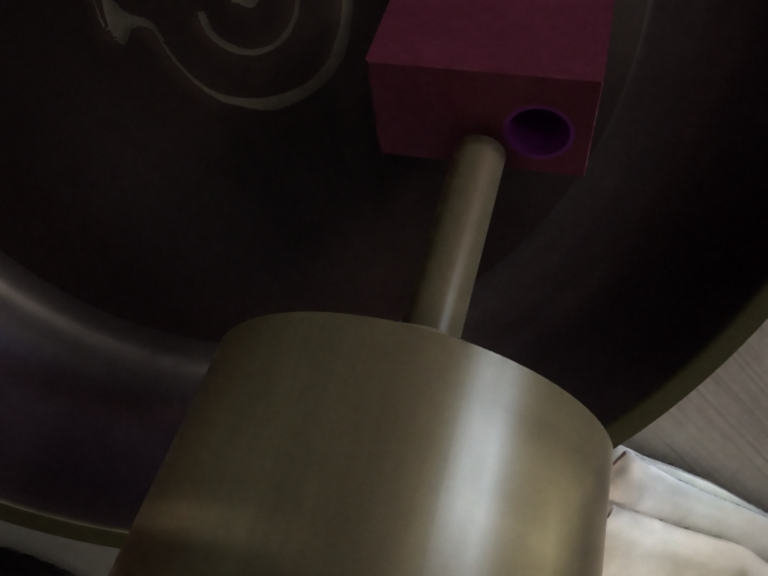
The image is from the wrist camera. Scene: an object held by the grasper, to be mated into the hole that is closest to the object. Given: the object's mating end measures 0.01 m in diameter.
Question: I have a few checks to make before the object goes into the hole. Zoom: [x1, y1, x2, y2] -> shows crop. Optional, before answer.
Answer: [350, 70, 660, 380]
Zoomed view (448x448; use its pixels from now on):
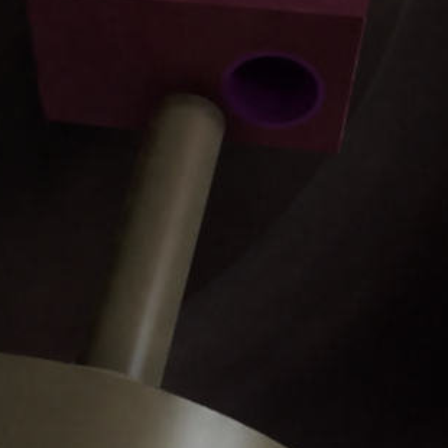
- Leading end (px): (188, 120)
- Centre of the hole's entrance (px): (272, 91)
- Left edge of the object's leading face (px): (151, 113)
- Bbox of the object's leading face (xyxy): [152, 93, 225, 146]
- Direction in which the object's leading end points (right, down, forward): [0.27, -0.82, 0.50]
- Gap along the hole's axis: 3.0 mm
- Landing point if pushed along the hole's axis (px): (192, 105)
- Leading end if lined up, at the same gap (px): (268, 107)
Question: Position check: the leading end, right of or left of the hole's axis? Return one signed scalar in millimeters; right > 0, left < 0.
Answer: -9.9
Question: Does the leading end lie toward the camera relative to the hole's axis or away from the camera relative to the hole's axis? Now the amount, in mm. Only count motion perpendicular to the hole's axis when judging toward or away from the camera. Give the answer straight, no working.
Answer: Away, 5.3 mm
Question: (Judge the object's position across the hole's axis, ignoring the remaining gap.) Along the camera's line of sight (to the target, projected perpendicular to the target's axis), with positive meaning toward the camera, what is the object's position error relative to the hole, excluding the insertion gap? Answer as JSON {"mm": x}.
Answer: {"mm": -5.3}
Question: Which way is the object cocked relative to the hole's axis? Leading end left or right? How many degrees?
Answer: Right, 1°
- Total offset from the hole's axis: 11.2 mm
